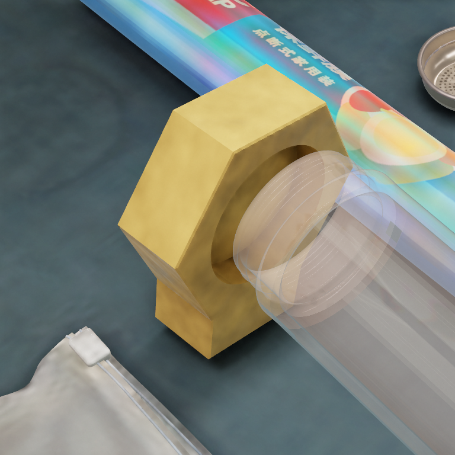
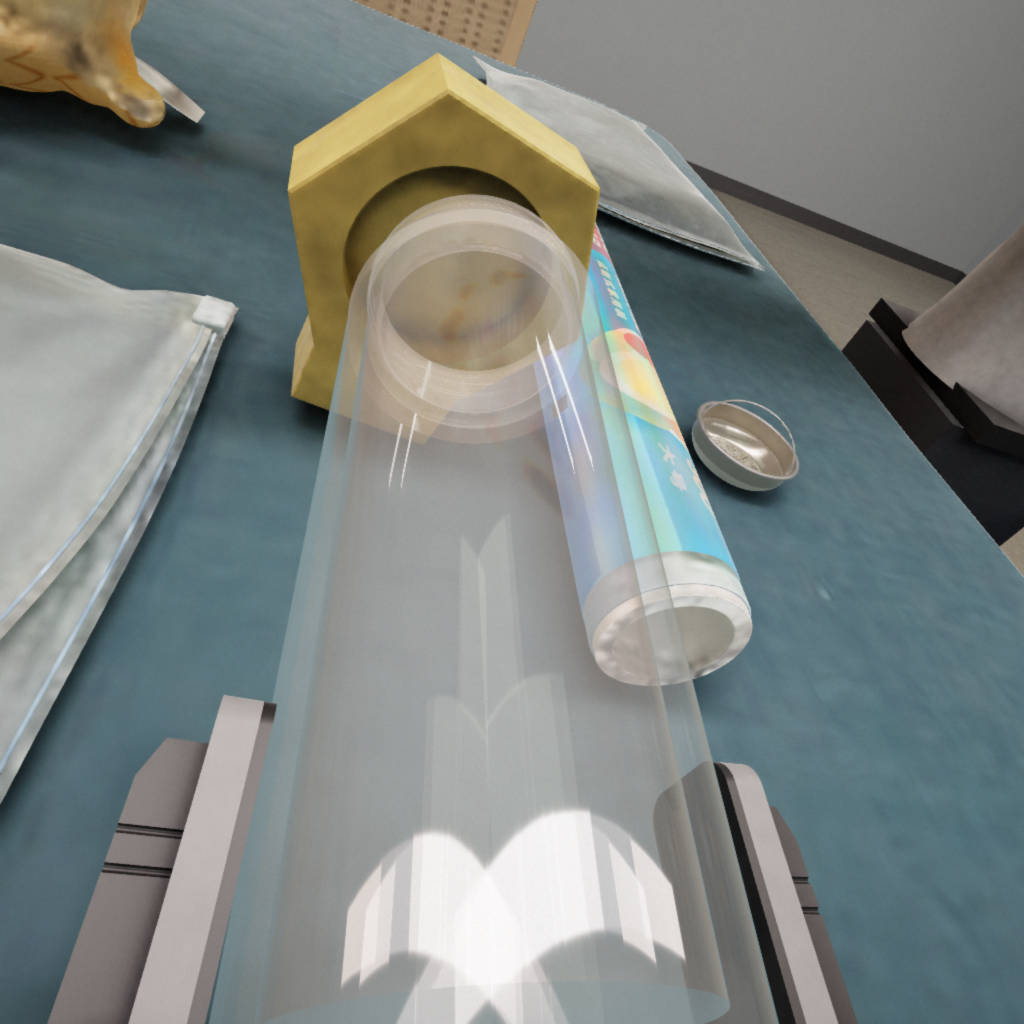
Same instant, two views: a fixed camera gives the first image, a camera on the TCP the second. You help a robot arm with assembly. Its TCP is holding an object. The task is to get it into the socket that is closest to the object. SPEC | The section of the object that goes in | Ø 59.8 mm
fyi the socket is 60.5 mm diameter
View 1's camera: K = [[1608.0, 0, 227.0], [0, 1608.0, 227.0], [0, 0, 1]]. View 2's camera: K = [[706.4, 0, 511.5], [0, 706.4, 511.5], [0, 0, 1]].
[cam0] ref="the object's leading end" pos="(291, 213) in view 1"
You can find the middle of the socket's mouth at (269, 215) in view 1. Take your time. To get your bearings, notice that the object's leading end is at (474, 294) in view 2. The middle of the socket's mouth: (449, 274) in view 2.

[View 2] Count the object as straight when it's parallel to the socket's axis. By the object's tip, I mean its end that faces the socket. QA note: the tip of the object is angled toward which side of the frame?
Right
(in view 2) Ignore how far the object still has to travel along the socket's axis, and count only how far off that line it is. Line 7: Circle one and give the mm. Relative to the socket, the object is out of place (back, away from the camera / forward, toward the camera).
Back, away from the camera, 5 mm
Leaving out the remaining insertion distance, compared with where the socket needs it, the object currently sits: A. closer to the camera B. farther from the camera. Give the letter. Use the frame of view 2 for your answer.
B
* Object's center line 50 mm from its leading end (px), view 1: (381, 294)
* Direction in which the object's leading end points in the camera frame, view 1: [-0.63, -0.59, 0.51]
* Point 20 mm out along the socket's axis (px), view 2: (456, 311)
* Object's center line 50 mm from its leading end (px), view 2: (477, 401)
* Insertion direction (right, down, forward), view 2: [-0.15, -0.72, 0.67]
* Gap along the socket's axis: 4 mm
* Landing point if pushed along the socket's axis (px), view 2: (472, 286)
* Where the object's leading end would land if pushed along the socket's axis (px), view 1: (283, 207)
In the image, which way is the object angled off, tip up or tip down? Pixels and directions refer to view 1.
Tip up
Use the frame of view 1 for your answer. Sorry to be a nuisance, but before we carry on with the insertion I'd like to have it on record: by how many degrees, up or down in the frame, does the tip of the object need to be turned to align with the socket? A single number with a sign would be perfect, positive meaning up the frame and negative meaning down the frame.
-6°
